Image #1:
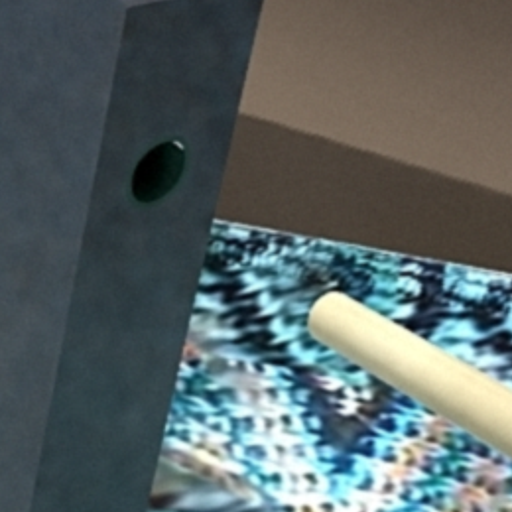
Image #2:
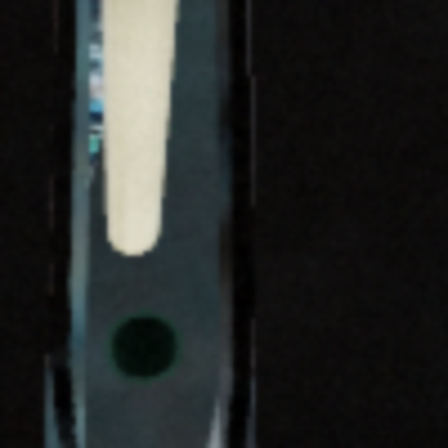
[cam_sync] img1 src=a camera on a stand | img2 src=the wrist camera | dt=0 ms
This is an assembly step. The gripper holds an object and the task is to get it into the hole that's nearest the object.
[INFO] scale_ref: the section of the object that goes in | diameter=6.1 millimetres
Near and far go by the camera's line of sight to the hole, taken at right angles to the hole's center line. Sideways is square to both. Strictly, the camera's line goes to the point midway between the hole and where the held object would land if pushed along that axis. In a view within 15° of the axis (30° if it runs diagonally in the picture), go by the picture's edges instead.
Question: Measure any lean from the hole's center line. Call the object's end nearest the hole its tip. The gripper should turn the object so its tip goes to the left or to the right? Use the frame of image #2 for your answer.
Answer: So the tip goes to the right.

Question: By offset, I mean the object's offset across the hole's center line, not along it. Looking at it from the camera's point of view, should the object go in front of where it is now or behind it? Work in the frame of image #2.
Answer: front

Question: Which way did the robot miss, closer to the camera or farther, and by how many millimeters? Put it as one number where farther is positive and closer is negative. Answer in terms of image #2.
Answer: +2.1 mm

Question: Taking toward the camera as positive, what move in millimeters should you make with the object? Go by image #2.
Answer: 2.1 mm

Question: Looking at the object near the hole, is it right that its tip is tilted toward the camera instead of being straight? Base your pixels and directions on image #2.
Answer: No

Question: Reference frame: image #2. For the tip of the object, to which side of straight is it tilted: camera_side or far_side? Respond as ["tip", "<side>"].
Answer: ["tip", "far_side"]
